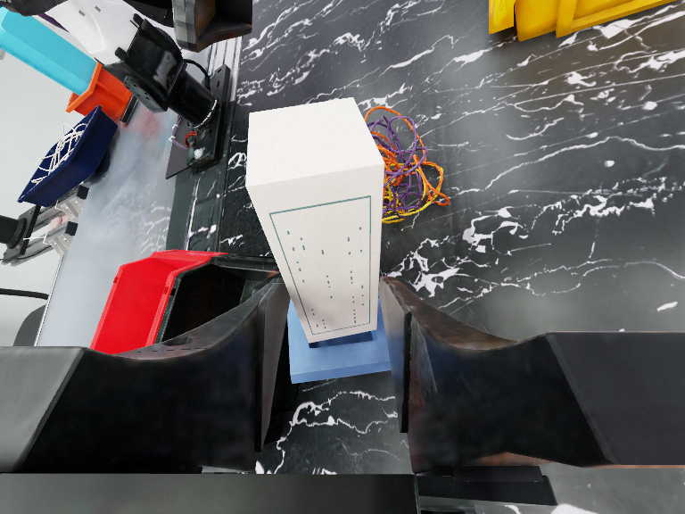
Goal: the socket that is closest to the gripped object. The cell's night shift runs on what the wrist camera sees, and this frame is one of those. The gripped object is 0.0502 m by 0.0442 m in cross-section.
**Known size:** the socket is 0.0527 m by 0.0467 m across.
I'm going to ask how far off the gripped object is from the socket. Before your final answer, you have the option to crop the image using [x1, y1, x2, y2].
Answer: [130, 70, 510, 450]
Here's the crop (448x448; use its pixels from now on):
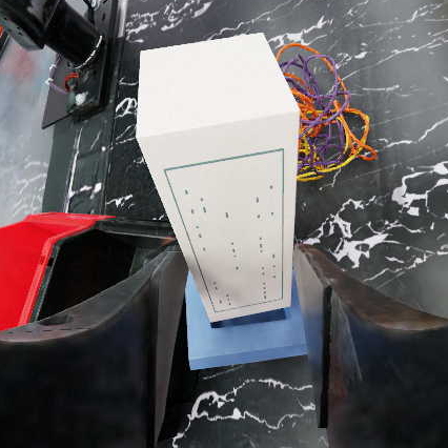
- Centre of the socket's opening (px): [245, 283]
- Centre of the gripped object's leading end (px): [243, 274]
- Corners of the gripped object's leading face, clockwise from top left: [202, 247], [271, 234], [290, 306], [210, 322]
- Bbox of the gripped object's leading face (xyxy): [202, 234, 290, 322]
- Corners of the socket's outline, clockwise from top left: [203, 251], [273, 245], [291, 318], [210, 329]
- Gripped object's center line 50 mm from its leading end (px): [234, 221]
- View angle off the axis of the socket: 30 degrees
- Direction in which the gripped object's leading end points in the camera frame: [0.07, 0.63, 0.78]
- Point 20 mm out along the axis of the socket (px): [247, 265]
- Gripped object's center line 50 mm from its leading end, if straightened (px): [249, 219]
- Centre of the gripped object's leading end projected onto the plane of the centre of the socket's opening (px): [242, 285]
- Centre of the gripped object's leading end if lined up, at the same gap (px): [246, 272]
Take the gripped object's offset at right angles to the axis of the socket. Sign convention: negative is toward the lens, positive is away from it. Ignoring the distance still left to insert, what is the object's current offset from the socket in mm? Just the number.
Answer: -1.8
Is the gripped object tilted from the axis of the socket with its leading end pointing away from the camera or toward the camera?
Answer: Away
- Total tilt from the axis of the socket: 9 degrees
